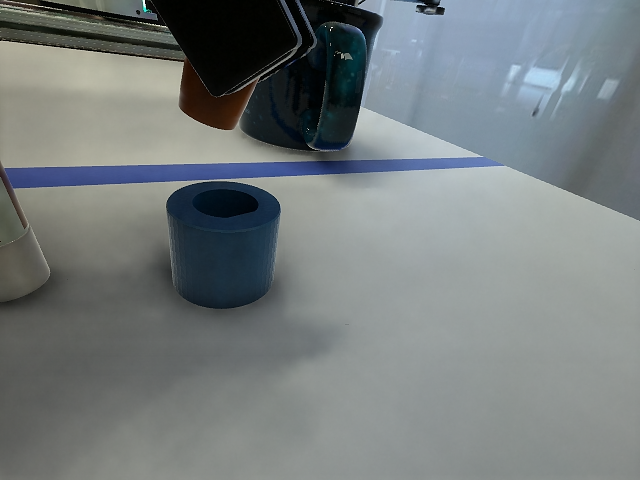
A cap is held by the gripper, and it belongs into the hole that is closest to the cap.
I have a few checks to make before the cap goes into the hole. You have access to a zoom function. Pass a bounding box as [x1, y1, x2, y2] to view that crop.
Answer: [110, 30, 330, 250]
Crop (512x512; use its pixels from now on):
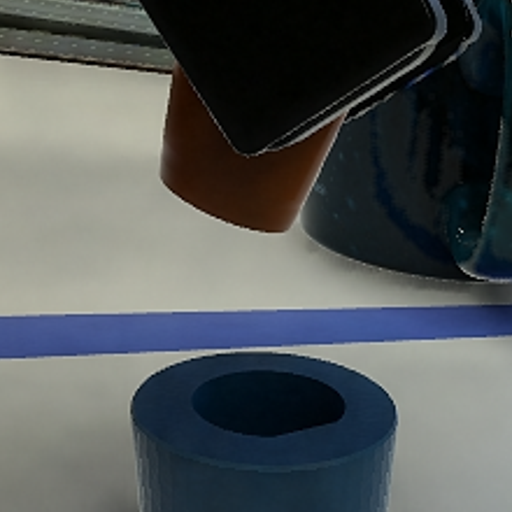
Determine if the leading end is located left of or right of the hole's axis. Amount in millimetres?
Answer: Left, 4.8 mm
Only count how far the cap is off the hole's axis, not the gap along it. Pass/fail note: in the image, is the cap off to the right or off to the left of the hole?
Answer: Off to the left
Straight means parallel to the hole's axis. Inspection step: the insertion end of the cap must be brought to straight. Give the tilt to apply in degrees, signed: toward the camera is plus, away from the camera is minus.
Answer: 6°
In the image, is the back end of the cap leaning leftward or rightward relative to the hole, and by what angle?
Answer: Rightward, 17°
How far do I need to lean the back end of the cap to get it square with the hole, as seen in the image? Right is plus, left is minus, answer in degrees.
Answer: -17°
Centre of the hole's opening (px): [270, 401]
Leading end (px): [228, 199]
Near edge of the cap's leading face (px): [224, 222]
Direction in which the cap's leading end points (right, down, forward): [-0.45, 0.75, 0.48]
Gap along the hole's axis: 24.3 mm
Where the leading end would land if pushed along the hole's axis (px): [231, 396]
